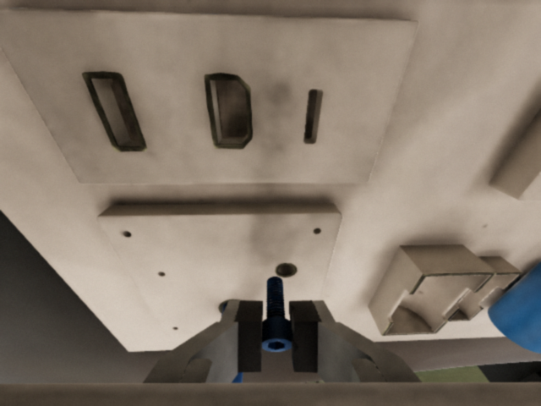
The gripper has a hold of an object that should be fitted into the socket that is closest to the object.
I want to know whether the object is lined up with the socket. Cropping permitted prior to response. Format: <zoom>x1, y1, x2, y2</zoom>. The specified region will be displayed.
<zoom>210, 220, 350, 360</zoom>
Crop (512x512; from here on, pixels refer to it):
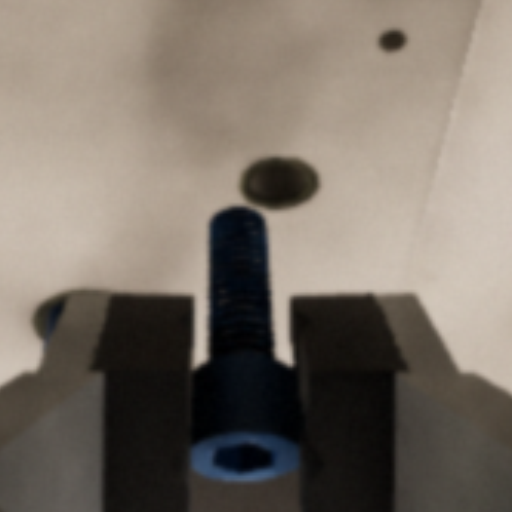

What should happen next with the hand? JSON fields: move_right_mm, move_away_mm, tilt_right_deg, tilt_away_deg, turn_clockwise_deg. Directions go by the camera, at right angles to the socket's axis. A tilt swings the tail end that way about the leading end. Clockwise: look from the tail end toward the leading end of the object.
{"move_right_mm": 6.6, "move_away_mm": 4.3, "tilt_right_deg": 2, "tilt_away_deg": -1, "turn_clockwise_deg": 0}
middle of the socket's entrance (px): (278, 184)
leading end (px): (237, 224)
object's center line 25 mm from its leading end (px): (244, 427)
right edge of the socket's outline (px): (308, 181)
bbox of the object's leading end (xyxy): [208, 206, 267, 241]
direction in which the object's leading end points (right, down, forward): [-0.01, -0.56, 0.83]
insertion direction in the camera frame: [-0.04, -0.54, 0.84]
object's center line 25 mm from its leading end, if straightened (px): (251, 424)
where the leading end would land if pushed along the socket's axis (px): (234, 169)
